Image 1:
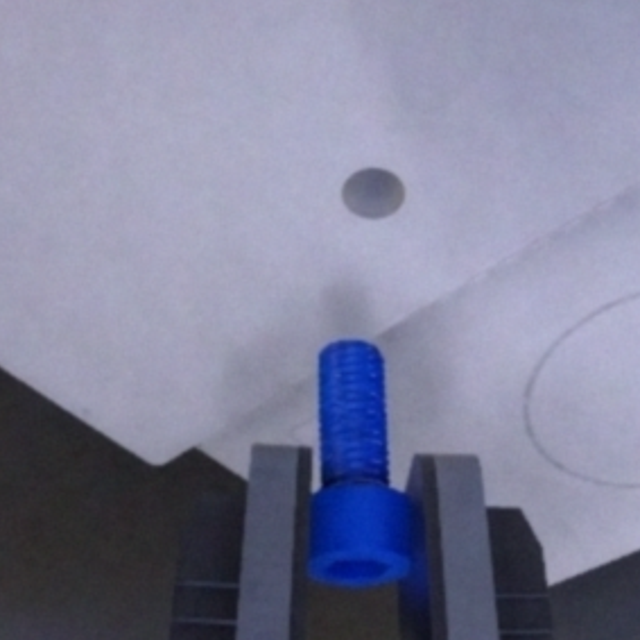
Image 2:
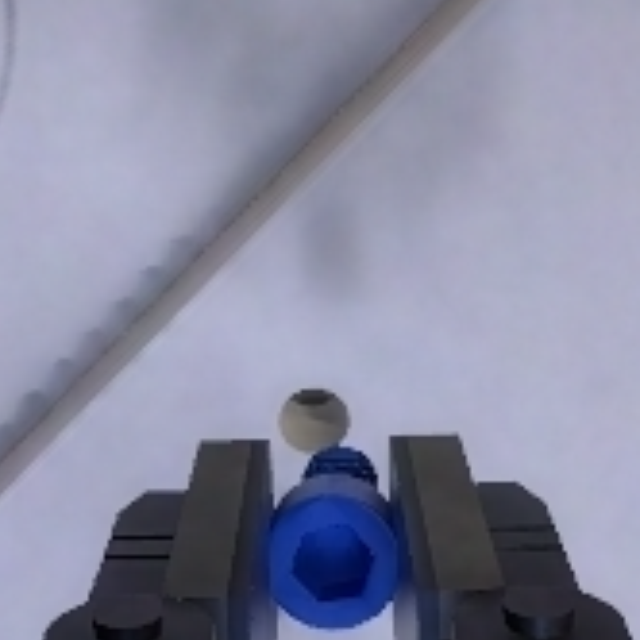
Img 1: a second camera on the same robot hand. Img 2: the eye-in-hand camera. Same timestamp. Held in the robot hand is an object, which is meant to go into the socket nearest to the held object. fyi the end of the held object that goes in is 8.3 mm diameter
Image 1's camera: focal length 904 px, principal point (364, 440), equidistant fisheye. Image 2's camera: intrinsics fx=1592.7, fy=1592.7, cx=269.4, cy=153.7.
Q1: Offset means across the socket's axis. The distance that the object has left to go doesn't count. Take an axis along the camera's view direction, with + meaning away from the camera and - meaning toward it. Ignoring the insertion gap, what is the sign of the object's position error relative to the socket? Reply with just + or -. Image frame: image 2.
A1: -

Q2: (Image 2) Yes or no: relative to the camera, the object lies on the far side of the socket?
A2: No

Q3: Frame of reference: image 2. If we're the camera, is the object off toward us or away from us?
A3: toward us

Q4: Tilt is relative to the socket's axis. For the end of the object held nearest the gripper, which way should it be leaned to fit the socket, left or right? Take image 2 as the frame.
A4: right

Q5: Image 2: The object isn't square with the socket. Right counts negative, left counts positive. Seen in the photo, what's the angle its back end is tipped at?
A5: 3.3°

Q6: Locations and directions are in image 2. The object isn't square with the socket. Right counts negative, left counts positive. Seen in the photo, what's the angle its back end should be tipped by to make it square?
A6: -3.3°

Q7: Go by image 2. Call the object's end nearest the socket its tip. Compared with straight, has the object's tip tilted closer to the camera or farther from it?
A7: Farther from the camera.

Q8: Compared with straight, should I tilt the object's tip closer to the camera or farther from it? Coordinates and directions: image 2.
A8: Closer to the camera.

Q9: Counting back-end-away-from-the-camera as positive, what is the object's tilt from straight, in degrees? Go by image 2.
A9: -12.5 degrees

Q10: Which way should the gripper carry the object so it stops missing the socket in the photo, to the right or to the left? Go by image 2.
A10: It should carry it to the left.

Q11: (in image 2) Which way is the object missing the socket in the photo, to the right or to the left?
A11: It's missing it to the right.

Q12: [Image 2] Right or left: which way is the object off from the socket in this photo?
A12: It's off to the right.
